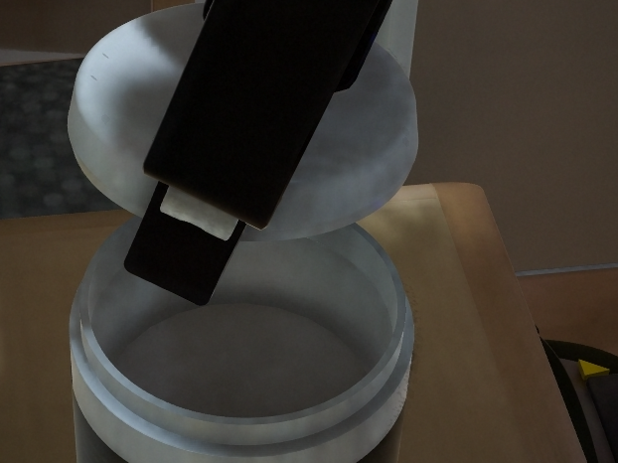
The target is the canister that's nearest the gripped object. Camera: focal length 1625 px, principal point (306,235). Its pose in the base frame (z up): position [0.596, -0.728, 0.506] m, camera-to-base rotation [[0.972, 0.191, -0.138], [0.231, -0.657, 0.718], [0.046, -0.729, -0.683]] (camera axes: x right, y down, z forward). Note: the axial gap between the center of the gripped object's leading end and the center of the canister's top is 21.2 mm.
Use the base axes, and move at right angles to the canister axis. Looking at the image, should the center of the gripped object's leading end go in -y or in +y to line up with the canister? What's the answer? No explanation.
-y

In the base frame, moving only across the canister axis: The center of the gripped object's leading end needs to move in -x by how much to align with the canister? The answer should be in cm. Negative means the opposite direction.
-0.92

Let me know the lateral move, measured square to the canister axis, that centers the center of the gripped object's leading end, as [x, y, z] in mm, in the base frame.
[9.2, -33.0, 0.0]

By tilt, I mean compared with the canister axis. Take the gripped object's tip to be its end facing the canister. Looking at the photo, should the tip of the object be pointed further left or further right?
It should be pointed further right.

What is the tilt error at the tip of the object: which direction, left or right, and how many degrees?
Left, 2°

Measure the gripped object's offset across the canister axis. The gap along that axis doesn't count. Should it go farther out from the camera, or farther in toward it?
Farther in toward the camera, 34.3 mm.

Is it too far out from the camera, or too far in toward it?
Too far out from the camera, 34.3 mm.

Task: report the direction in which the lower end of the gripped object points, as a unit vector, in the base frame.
[-0.01, -0.10, -0.99]

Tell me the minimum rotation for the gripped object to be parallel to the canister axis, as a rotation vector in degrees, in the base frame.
[6, -1, 0]

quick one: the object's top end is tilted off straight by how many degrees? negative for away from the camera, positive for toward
-6°

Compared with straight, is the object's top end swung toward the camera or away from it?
The top end is swung away from the camera.
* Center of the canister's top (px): (243,296)
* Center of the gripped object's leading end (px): (243,135)
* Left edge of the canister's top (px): (77,292)
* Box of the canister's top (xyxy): [81, 189, 405, 423]
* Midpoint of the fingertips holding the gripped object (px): (206,205)
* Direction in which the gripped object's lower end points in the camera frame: [-0.08, 0.79, 0.61]
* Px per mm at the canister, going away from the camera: 3.0
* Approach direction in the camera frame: [-0.05, 0.73, 0.68]
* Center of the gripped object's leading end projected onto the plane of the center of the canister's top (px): (241,200)
